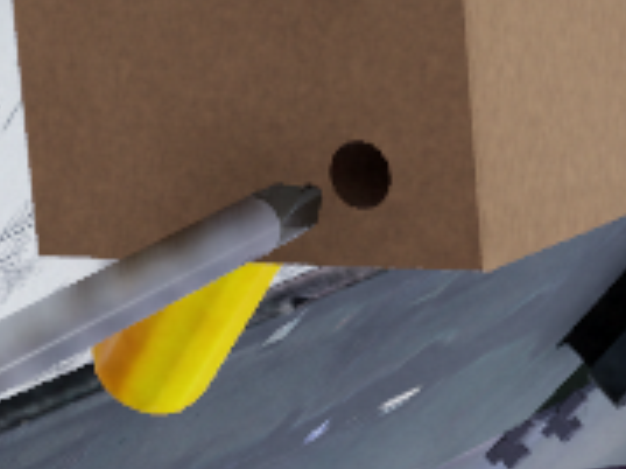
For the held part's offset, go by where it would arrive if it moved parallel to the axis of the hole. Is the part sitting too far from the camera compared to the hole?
No
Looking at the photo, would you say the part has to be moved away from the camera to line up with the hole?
Yes
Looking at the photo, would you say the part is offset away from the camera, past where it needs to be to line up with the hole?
No
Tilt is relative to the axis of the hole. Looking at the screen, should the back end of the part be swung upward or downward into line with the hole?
upward
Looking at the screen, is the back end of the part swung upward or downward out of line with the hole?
downward
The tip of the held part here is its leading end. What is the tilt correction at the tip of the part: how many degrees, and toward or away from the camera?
2° toward the camera
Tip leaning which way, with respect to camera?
Away from the camera.
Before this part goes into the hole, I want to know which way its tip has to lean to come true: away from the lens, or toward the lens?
Toward the lens
